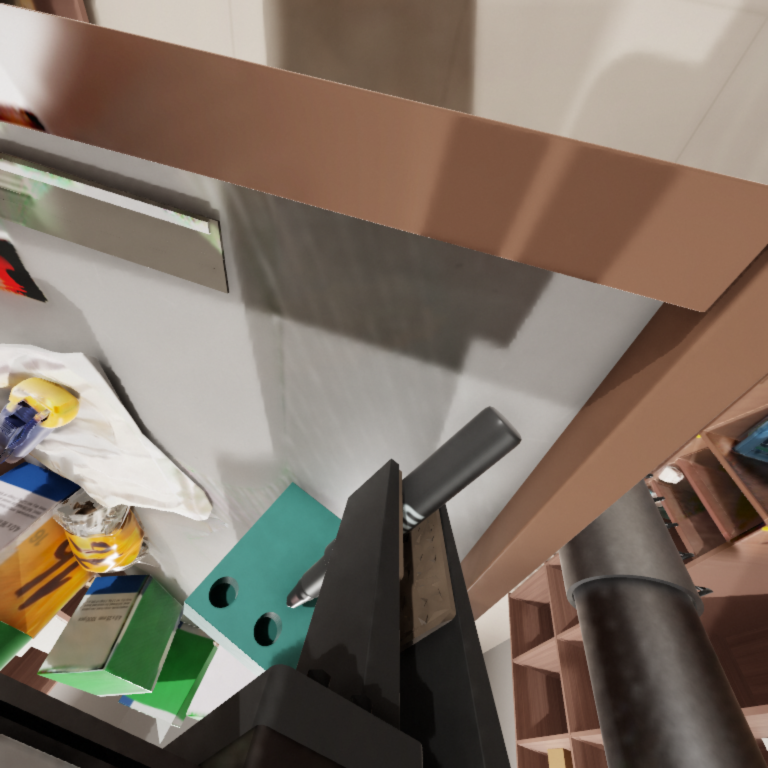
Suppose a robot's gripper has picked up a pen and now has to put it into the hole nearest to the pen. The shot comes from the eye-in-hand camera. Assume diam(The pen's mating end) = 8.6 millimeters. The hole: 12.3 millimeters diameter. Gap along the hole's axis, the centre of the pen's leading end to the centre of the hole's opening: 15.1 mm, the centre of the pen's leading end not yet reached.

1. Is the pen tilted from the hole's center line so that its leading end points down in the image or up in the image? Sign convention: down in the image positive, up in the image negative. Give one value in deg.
16
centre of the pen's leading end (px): (287, 604)
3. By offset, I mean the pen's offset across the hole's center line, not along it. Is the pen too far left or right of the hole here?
right
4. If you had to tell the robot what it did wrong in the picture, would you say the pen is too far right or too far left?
I'd say it's too far right.
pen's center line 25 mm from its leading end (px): (322, 574)
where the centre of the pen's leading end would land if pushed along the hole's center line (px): (280, 611)
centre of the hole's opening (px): (268, 628)
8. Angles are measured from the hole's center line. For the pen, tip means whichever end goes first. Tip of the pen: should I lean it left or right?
Right.
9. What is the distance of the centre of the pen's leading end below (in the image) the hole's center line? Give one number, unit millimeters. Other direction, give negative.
-6.7
